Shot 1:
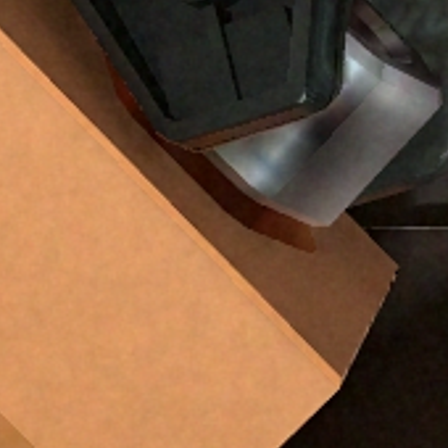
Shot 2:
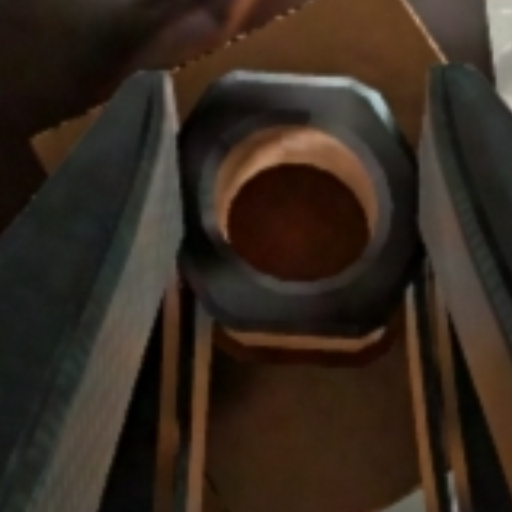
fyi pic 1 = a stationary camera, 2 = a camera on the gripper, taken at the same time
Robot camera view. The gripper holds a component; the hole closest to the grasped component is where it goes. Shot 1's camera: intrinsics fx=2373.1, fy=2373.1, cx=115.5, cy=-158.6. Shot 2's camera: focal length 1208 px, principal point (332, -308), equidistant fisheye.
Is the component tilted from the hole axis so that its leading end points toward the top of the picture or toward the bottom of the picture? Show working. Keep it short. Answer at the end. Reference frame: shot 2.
Leading end at (298, 233)
10 mm back along its center line: (296, 213)
If it were straight, that would be at (296, 207)
The difference has a component of 5.8 px toward the bottom of the picture
At about 11.86 px/mm, that's 5.8 / 11.86 = 0.5 mm
Its tail end leans asin(0.5 / 10) = 3° that way, so its leading end points toward the top of the picture
Answer: Up

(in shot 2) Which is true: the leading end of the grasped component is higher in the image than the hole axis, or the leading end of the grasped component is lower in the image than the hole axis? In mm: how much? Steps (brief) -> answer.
Leading end at (298, 233), hole at (299, 240)
Gap along the axis ≈ 1.2 mm
Pushed straight in, it lands at (298, 236)
Its miss has a component of 4.5 px toward the top of the picture
Scale that way ≈ 10.74 px/mm
Offset = 4.5 / 10.74 = 0.4 mm
Answer: 0.4 mm higher
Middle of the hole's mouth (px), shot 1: (207, 142)
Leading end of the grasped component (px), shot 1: (220, 136)
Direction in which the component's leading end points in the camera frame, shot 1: [-0.65, 0.74, 0.17]
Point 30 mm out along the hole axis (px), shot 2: (294, 147)
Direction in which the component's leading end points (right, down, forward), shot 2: [-0.01, 0.58, 0.82]
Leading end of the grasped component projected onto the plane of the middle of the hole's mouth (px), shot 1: (210, 146)

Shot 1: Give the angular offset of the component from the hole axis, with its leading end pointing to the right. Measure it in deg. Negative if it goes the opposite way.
2
